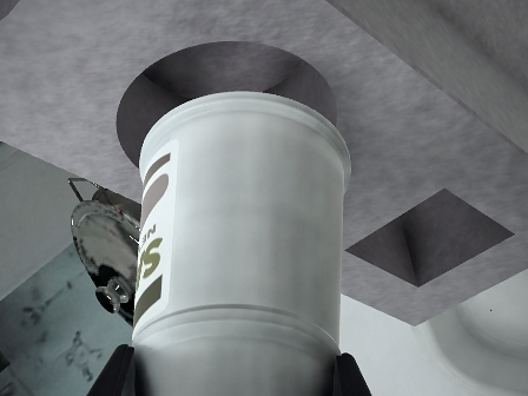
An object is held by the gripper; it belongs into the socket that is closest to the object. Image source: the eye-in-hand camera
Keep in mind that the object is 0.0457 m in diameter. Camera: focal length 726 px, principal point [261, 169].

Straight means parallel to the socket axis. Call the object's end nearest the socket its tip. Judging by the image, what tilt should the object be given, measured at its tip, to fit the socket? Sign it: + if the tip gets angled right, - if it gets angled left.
-6°
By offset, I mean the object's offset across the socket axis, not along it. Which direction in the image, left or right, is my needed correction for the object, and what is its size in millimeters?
Left, 3 mm
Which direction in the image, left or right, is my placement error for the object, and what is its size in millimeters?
Right, 3 mm
